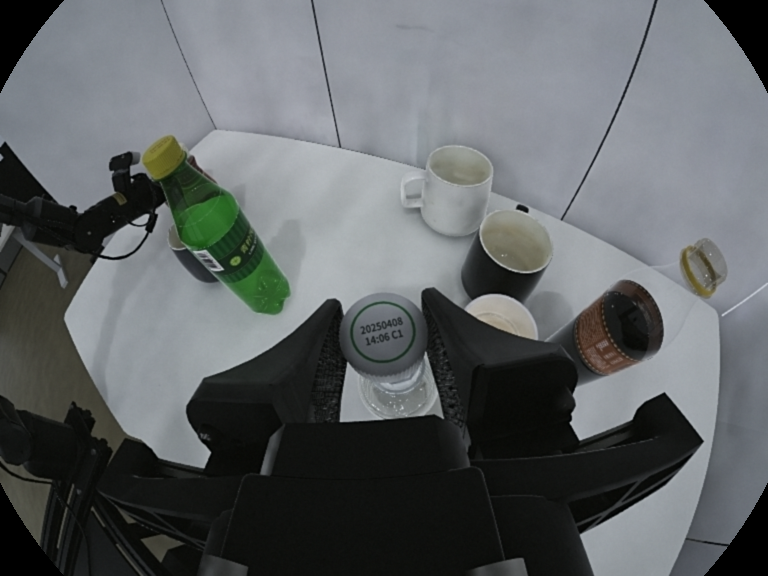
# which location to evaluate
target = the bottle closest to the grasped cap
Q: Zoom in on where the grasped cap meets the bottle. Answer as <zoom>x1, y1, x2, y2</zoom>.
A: <zoom>320, 270, 460, 410</zoom>
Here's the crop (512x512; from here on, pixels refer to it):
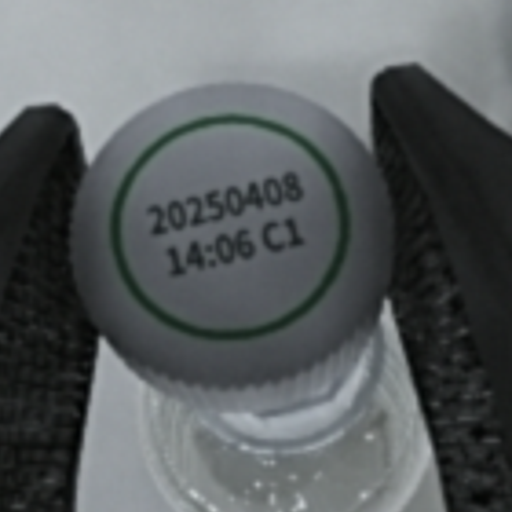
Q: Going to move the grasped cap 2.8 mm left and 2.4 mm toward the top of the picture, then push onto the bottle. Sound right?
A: No. That move goes the wrong way. Move the grasped cap 2.8 mm right and 2.4 mm toward the top of the picture. Then slide it straight on.
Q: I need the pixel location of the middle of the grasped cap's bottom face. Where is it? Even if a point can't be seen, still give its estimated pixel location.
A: x=239, y=268
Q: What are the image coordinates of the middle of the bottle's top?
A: x=276, y=327
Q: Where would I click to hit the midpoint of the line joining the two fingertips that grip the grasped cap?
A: x=231, y=157
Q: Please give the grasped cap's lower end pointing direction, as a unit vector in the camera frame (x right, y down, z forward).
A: [0.07, 0.46, 0.89]
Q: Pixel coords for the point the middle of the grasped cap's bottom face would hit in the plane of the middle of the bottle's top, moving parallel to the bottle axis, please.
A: x=255, y=344
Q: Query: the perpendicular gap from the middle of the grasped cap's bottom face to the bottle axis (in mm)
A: 3.7
